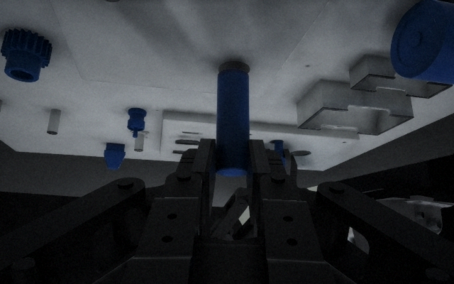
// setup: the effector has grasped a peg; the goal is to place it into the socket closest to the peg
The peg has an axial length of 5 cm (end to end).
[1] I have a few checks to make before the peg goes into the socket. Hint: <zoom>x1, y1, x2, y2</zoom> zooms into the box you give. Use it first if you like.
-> <zoom>180, 0, 370, 190</zoom>
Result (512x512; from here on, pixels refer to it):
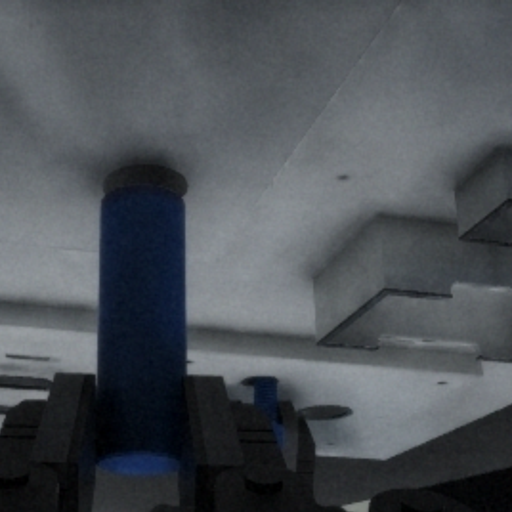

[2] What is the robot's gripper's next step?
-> Shift the peg 6 mm further from the camera. Then slide it straight in.

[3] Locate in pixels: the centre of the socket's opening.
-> (145, 187)

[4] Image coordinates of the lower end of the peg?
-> (142, 204)

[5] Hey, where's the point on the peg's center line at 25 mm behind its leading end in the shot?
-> (141, 327)

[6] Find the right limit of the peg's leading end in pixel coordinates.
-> (185, 204)

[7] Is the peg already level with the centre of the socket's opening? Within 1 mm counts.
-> no

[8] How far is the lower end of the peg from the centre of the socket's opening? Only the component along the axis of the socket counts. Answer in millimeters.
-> 7 mm

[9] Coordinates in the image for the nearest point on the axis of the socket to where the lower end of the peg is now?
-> (145, 218)

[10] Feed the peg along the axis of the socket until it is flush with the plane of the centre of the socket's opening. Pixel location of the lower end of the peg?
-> (142, 172)
